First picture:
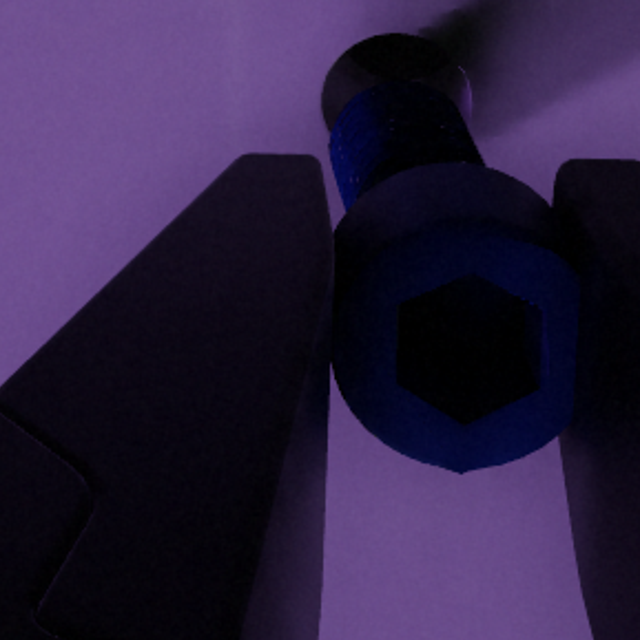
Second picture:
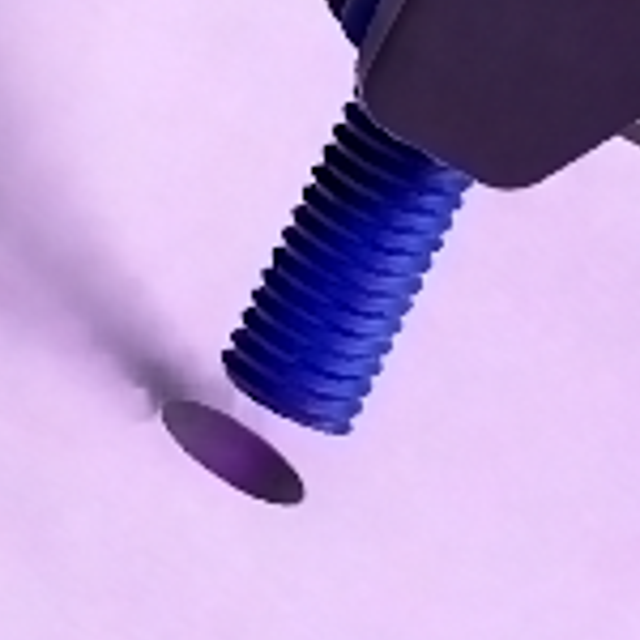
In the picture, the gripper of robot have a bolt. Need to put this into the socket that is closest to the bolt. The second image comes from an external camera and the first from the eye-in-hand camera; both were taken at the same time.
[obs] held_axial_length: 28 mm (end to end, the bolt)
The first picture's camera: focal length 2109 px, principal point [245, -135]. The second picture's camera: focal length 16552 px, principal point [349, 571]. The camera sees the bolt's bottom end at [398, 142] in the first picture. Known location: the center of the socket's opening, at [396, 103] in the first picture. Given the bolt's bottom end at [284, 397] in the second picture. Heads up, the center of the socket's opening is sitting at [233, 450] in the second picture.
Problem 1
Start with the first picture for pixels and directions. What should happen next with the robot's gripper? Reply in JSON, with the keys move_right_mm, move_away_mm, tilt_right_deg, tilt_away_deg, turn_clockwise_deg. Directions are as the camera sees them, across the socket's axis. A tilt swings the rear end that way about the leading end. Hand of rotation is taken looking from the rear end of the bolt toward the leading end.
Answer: {"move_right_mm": -0.2, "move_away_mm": -0.7, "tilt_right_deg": -5, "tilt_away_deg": 5, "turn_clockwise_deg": 0}
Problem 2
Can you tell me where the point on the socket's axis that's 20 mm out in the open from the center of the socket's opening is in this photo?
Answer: [387, 258]
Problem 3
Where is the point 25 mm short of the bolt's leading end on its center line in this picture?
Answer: [437, 319]
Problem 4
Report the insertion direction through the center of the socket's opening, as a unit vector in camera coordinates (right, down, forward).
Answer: [0.09, -0.30, 0.95]
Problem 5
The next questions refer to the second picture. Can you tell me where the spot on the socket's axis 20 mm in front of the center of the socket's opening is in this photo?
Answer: [428, 163]
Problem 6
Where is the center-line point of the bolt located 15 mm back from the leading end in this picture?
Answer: [404, 160]
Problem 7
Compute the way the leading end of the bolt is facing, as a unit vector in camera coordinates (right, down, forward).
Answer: [-0.44, 0.85, 0.29]
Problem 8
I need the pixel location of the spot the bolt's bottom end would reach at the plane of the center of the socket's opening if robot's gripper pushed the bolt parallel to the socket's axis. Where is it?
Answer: [244, 455]
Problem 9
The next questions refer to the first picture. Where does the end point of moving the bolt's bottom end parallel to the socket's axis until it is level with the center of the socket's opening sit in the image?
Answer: [399, 114]
